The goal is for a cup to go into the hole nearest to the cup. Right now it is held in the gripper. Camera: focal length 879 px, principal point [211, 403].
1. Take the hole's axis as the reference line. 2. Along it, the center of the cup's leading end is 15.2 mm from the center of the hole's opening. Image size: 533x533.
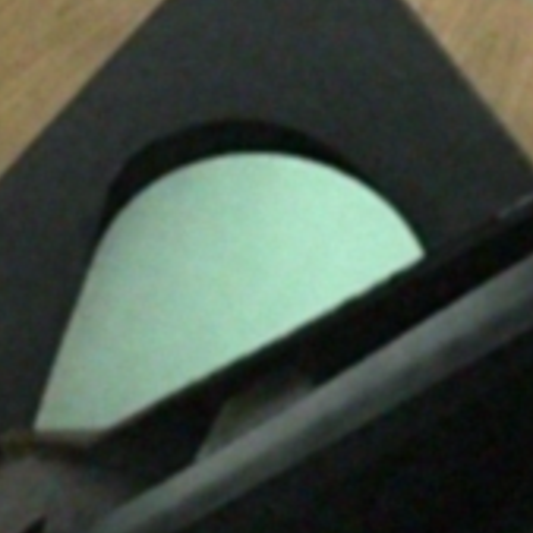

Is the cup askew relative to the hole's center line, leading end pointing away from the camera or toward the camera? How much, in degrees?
toward, 10 degrees

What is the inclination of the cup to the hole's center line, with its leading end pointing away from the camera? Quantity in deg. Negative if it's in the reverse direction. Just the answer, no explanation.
-10

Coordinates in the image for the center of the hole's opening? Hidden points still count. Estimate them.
[234, 291]

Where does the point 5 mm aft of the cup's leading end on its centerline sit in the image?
[254, 330]

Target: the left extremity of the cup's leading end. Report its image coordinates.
[87, 284]

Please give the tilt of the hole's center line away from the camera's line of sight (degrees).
21 degrees

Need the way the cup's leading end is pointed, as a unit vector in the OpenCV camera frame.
[0.14, -0.61, 0.78]

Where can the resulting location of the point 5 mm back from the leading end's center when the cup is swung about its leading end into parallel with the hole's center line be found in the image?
[255, 327]

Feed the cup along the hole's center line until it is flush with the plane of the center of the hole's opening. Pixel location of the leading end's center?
[260, 295]

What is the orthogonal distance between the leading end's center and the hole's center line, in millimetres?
6 mm
